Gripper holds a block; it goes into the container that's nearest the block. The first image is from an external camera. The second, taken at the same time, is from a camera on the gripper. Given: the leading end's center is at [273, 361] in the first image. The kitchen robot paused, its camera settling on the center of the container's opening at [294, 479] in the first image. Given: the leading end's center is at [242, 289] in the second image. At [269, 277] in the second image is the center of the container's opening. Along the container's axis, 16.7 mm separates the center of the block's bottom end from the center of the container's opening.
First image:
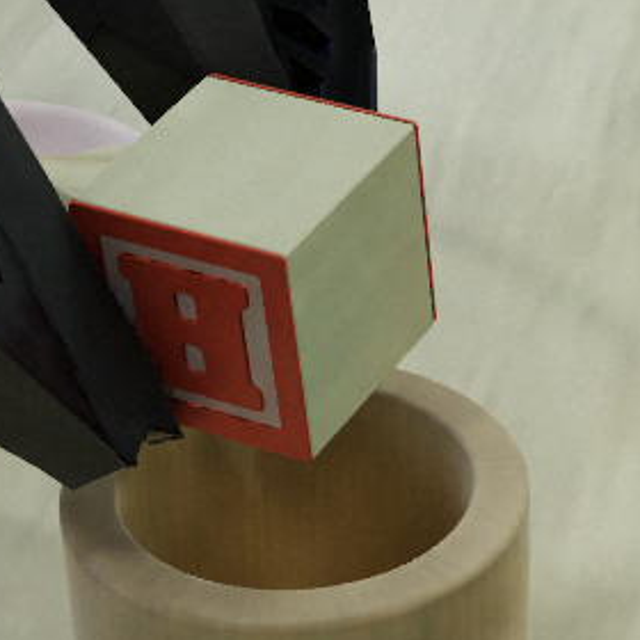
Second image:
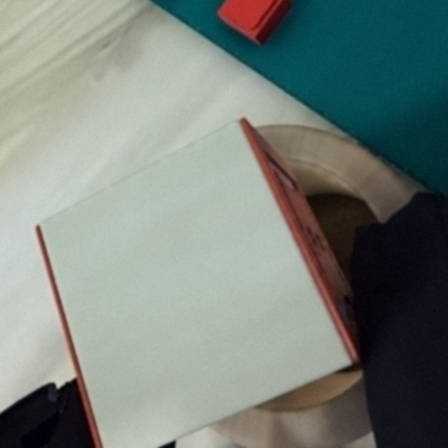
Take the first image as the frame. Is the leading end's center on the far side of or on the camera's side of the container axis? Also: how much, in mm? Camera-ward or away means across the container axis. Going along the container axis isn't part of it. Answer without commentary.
far side, 1.2 mm
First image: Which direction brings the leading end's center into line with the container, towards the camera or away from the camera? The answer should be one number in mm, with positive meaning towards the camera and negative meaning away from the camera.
1.2
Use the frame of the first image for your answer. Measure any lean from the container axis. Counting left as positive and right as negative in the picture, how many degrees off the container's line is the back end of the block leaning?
4°
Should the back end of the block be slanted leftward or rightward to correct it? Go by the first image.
It should be slanted rightward.
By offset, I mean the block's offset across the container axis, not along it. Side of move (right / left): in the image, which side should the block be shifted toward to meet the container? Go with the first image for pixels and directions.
Right
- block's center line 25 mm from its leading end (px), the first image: [248, 189]
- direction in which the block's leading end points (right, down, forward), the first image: [0.07, 0.78, 0.62]
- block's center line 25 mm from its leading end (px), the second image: [188, 285]
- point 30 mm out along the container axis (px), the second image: [202, 274]
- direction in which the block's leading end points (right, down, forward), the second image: [0.33, 0.29, 0.90]
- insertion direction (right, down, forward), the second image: [0.41, 0.25, 0.87]
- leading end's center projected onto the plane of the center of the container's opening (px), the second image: [274, 288]
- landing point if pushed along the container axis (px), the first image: [279, 475]
